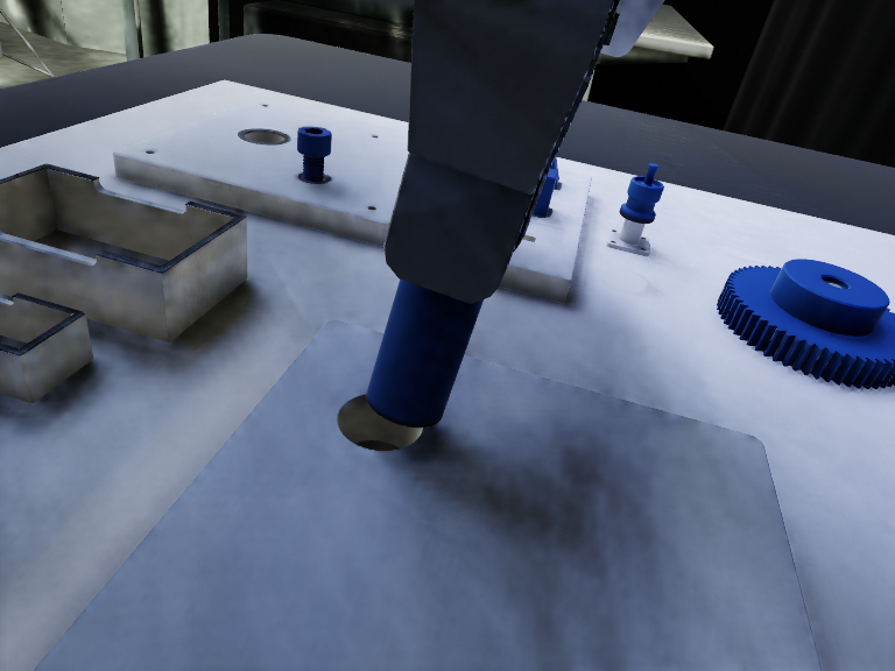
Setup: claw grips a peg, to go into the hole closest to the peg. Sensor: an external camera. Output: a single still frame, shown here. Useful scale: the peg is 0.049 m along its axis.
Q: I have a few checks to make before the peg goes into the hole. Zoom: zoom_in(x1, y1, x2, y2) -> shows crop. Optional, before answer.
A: zoom_in(230, 240, 520, 530)
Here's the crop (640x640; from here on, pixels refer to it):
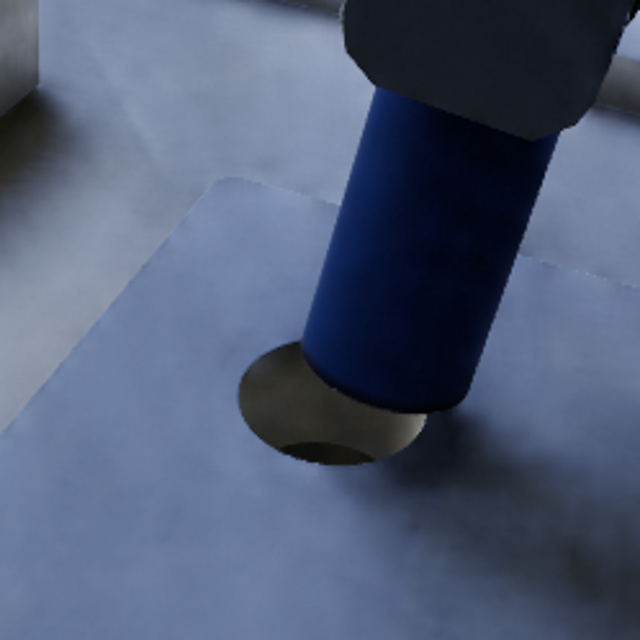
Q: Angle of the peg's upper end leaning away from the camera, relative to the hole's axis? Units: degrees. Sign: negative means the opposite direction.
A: 10
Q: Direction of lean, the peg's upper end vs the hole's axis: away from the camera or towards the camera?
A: Away
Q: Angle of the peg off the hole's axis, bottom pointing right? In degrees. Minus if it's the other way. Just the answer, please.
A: -8
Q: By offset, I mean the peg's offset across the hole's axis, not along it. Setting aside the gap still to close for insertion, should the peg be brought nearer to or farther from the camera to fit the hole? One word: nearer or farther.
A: farther
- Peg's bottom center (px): (384, 367)
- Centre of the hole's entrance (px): (333, 398)
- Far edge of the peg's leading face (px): (386, 325)
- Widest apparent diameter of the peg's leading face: 175 px
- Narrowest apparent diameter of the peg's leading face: 85 px
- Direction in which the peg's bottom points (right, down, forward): [-0.30, 0.88, 0.37]
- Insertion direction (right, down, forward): [-0.16, 0.83, 0.54]
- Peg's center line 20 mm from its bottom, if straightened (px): (413, 179)
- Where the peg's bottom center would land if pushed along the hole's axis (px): (377, 413)
